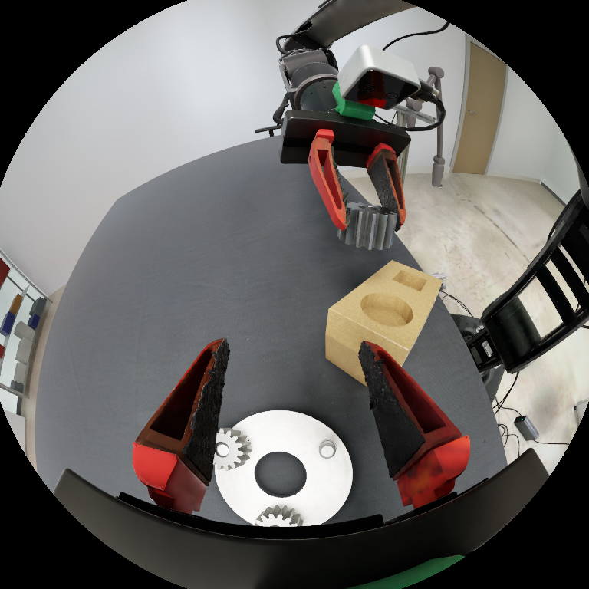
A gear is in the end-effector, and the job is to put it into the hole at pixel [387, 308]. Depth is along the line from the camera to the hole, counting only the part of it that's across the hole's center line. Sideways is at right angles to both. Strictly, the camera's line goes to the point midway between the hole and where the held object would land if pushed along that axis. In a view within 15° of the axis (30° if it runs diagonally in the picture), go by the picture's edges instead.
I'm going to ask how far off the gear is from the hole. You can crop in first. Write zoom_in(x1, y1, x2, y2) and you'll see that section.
zoom_in(240, 190, 440, 390)
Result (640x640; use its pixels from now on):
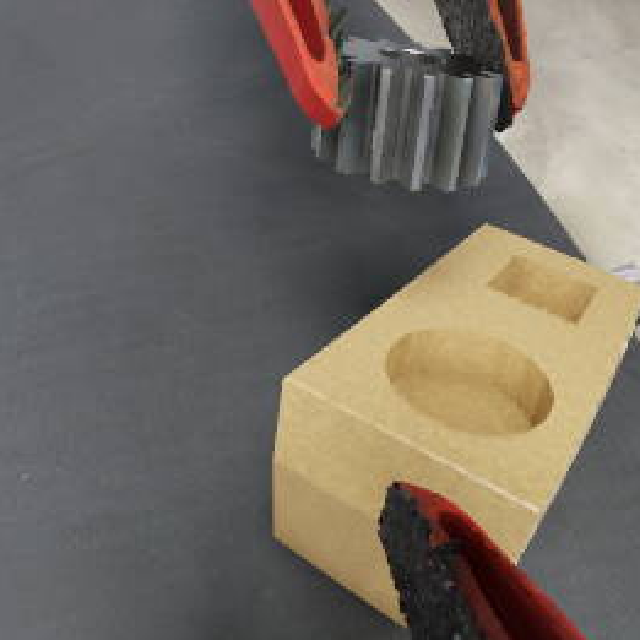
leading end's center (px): (399, 157)
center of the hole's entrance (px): (470, 376)
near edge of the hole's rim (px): (463, 432)
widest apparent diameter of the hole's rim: 173 px
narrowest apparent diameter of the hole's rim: 99 px
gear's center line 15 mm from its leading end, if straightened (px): (407, 97)

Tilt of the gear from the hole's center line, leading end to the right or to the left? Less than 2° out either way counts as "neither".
neither

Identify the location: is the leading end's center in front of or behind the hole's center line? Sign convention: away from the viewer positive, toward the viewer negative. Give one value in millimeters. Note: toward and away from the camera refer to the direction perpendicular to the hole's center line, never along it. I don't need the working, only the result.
+17.0

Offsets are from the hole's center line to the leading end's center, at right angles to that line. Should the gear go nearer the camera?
Yes
